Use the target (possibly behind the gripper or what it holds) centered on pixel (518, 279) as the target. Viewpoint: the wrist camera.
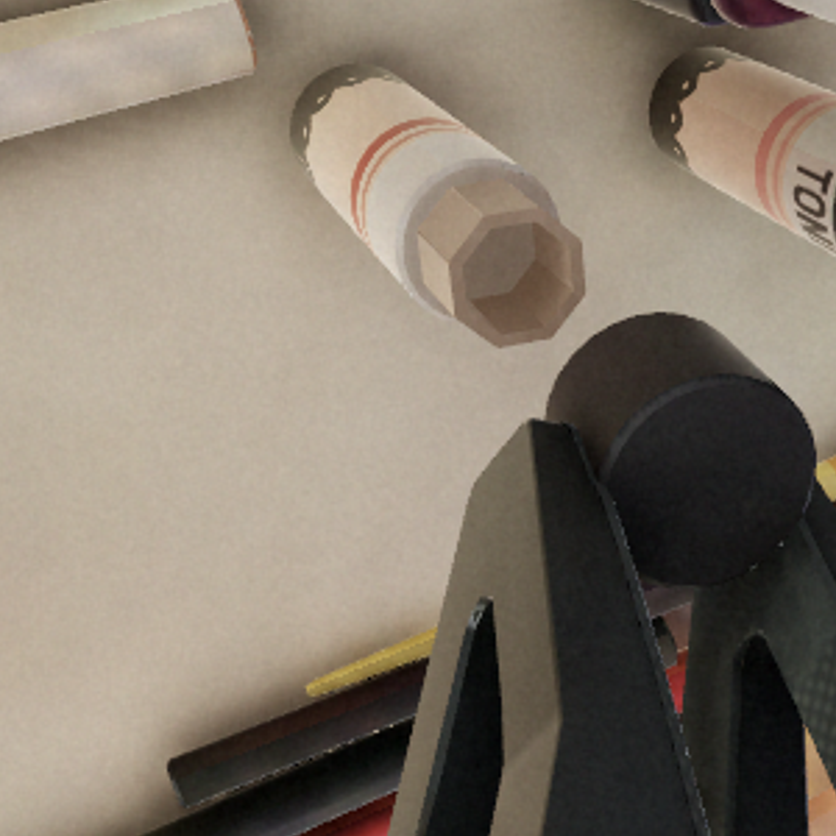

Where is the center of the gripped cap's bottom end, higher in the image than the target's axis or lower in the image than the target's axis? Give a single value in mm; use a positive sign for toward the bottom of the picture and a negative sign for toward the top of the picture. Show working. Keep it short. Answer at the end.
Leading end at (647, 412), target at (518, 279)
Gap along the axis ≈ 27.5 mm
Pushed straight on, it lands at (546, 319)
Its miss has a component of 43.5 px toward the bottom of the picture
Scale that way ≈ 9.15 px/mm
Offset = 43.5 / 9.15 = 4.8 mm
Final answer: +4.8
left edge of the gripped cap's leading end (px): (541, 429)
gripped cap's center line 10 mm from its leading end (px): (685, 458)
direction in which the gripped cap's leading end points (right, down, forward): [-0.38, -0.43, 0.82]
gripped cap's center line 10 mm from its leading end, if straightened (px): (691, 454)
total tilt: 4°
